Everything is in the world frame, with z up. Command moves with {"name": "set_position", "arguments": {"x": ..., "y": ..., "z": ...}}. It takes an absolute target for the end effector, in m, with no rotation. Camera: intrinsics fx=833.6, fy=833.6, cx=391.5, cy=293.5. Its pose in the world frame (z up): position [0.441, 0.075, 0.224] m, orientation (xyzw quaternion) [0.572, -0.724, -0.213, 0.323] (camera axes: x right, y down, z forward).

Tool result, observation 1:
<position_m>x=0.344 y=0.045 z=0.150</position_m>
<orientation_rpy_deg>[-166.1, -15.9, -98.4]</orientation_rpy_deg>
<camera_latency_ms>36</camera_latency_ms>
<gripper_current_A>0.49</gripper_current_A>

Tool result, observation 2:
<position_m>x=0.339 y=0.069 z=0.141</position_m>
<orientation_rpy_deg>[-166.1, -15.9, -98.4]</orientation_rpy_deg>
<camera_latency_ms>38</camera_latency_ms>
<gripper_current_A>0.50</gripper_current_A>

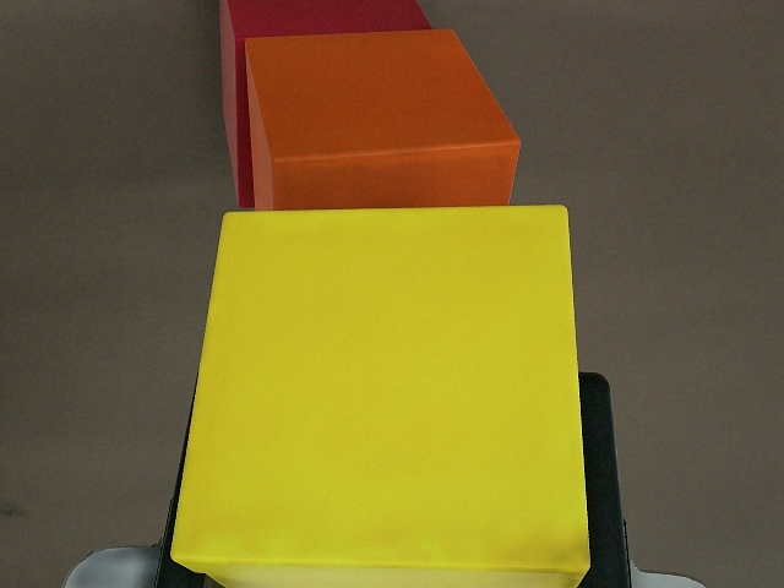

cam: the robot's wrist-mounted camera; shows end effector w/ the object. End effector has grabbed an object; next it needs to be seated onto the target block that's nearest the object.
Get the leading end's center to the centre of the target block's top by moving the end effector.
{"name": "set_position", "arguments": {"x": 0.319, "y": 0.067, "z": 0.109}}

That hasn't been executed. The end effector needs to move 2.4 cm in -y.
{"name": "set_position", "arguments": {"x": 0.339, "y": 0.045, "z": 0.141}}
